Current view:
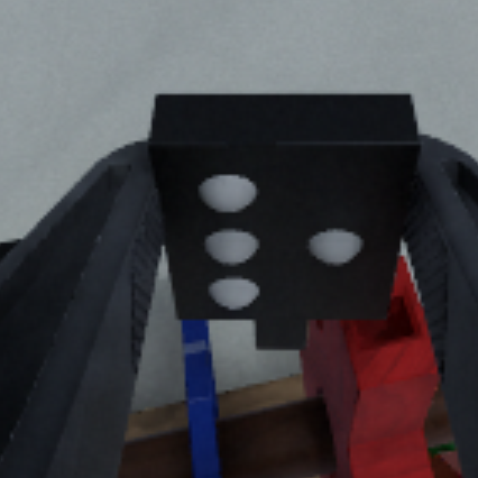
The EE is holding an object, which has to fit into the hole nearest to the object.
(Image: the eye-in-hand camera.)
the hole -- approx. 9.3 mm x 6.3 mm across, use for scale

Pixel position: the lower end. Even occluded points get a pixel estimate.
[280, 339]
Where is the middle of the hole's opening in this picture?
[383, 317]
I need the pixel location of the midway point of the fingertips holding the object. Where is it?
[282, 177]
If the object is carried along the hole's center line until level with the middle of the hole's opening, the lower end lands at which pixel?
[280, 348]
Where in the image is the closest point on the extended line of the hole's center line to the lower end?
[384, 308]
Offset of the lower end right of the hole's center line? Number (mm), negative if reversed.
-15.6
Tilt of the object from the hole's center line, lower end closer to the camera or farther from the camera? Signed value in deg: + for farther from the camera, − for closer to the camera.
-0.2
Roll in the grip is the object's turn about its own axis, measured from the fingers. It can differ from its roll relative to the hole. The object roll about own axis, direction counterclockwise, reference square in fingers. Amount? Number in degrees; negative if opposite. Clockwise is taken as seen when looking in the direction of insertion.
0.3
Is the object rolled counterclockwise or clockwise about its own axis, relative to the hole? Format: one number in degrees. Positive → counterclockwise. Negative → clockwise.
-11.3
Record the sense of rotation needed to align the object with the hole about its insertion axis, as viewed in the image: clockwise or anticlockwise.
anticlockwise
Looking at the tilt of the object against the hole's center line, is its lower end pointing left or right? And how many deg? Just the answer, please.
0.6° right
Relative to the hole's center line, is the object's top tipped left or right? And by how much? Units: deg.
0.6° left
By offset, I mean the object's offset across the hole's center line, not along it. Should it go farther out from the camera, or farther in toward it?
Farther out from the camera, 8.1 mm.
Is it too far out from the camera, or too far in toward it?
Too far in toward the camera, 8.1 mm.
